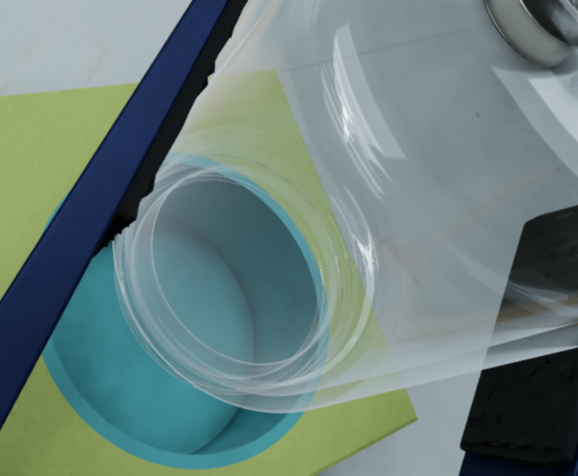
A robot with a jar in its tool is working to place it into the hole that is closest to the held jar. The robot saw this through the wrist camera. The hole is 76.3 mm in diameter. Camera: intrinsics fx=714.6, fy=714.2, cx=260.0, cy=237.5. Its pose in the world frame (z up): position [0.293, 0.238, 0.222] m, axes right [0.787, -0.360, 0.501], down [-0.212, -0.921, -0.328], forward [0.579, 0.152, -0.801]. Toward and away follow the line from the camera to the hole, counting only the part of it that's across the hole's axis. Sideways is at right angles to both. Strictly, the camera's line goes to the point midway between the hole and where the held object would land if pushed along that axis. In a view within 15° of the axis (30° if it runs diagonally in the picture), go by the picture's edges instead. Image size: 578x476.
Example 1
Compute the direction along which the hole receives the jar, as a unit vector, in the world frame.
[0.00, 0.00, -1.00]

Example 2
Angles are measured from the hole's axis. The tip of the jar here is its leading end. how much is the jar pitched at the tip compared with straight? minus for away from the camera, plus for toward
-2.6°

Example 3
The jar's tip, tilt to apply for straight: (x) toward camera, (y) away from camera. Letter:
x

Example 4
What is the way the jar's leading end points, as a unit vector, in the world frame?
[0.05, -0.01, -1.00]

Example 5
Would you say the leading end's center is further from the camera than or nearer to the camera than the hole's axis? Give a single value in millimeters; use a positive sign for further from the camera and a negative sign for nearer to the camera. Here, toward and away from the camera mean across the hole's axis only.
9.4

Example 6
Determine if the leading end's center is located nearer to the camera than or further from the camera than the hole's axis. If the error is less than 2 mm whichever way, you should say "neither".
further

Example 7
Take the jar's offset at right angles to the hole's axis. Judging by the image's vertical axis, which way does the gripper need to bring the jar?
Down

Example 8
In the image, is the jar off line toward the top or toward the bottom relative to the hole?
Toward the top

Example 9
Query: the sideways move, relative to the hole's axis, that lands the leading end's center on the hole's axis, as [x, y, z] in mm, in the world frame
[-9.0, -2.8, 0.0]

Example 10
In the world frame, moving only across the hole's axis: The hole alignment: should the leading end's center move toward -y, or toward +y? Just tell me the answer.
-y

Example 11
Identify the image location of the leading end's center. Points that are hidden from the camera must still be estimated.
(226, 277)

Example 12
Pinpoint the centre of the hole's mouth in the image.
(196, 299)

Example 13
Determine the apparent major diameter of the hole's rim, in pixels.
300 px

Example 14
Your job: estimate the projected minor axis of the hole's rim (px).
263 px

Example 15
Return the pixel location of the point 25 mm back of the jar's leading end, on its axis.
(272, 247)

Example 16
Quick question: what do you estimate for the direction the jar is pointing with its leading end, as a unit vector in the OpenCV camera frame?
[-0.46, 0.32, 0.83]

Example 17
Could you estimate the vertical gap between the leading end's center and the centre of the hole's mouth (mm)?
3.3 mm

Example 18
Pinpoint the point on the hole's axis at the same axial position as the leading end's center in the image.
(201, 296)

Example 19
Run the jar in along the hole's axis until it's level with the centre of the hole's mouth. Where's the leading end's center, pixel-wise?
(221, 280)

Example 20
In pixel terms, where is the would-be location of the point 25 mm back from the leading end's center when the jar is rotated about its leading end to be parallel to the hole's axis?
(276, 246)
